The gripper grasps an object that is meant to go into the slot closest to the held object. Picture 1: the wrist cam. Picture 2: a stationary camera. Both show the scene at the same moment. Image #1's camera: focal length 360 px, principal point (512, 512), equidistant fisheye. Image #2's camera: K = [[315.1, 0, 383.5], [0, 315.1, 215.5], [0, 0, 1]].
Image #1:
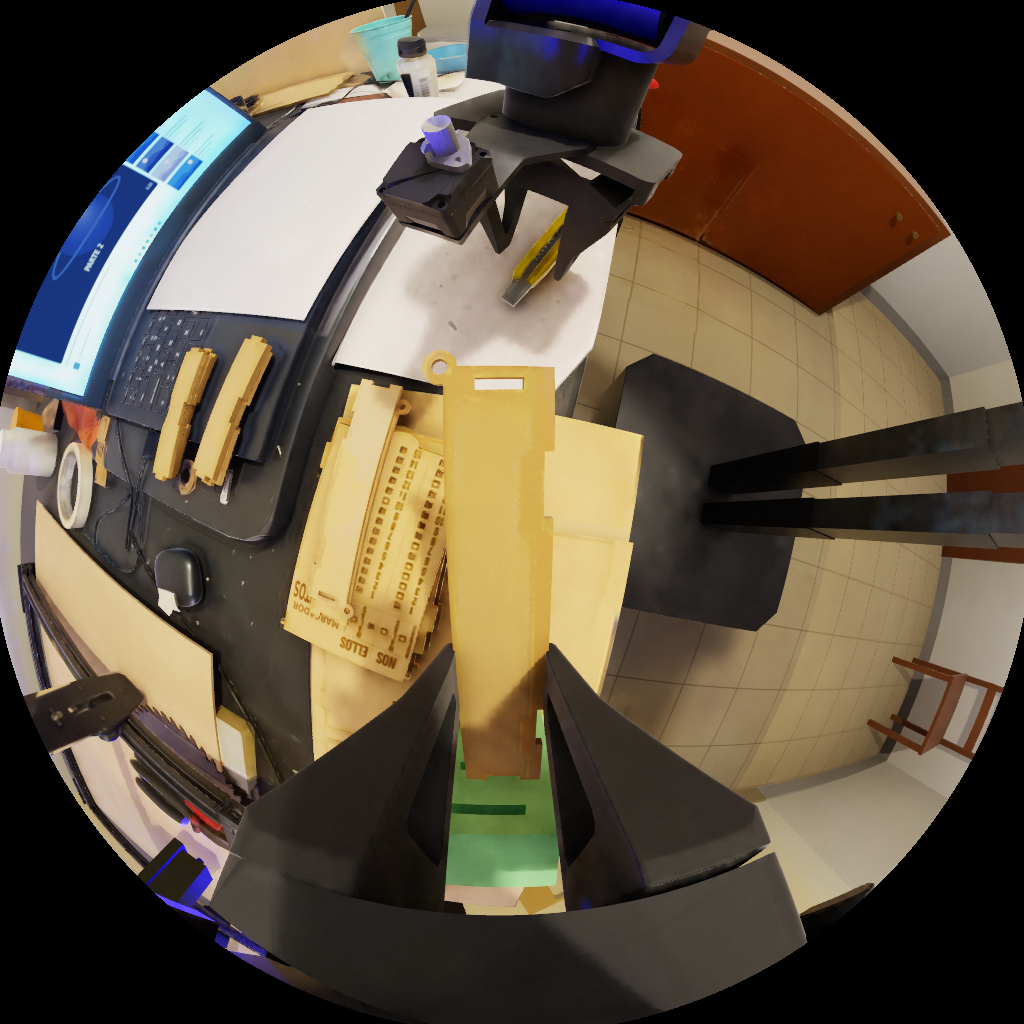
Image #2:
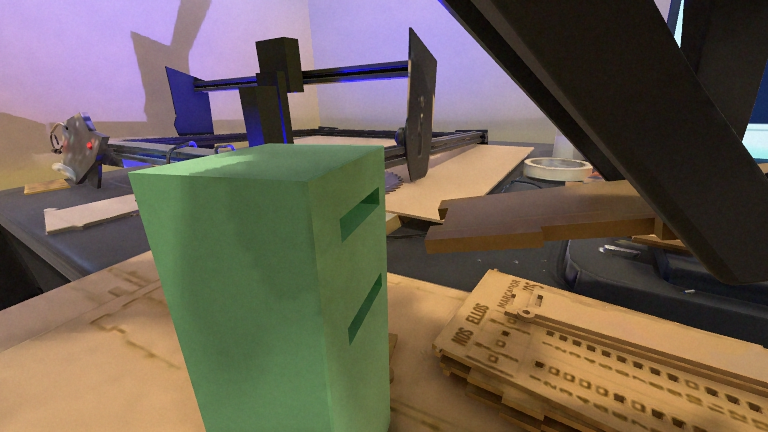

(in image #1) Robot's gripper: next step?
Swing the object's tail end 11° away from the camera, pivoting on its leading end. Move the object 5.9 mm left. Then push it straight in.
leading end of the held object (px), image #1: (502, 776)
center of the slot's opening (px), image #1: (488, 809)
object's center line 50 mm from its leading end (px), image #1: (500, 670)
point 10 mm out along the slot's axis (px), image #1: (487, 793)
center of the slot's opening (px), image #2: (362, 210)
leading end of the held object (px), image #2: (435, 222)
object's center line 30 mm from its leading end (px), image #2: (590, 208)
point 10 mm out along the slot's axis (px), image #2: (400, 213)
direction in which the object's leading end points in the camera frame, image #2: [-0.93, 0.10, 0.34]
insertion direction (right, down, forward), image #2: [-0.96, -0.07, 0.27]
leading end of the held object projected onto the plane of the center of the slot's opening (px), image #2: (354, 216)
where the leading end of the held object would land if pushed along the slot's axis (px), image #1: (504, 810)
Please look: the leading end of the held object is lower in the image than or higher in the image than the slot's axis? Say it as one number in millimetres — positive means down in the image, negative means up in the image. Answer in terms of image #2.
+1.6
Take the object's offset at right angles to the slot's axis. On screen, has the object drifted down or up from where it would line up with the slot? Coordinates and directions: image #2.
Down
